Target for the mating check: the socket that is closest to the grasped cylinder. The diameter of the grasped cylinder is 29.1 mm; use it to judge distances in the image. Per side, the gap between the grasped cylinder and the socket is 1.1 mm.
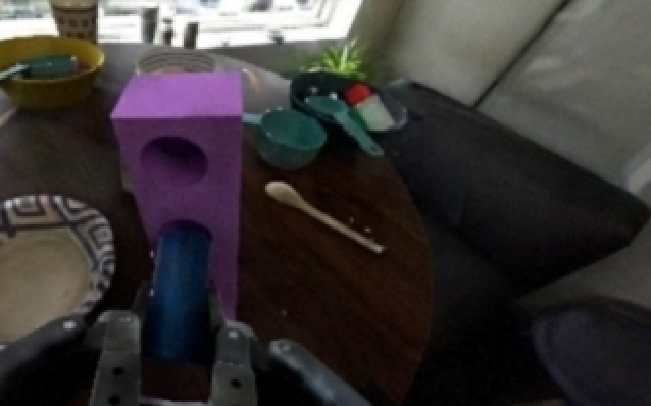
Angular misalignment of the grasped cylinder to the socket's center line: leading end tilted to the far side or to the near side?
Near side
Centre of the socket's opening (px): (185, 236)
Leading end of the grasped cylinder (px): (185, 240)
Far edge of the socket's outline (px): (183, 251)
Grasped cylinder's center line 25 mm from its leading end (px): (180, 284)
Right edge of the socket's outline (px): (212, 240)
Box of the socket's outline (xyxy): [158, 219, 212, 251]
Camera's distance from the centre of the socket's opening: 18.0 cm
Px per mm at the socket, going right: 1.7
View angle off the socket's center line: 55°
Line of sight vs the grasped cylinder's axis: 65°
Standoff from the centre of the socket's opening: 3.0 mm
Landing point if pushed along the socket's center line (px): (186, 236)
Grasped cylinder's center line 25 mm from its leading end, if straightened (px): (180, 281)
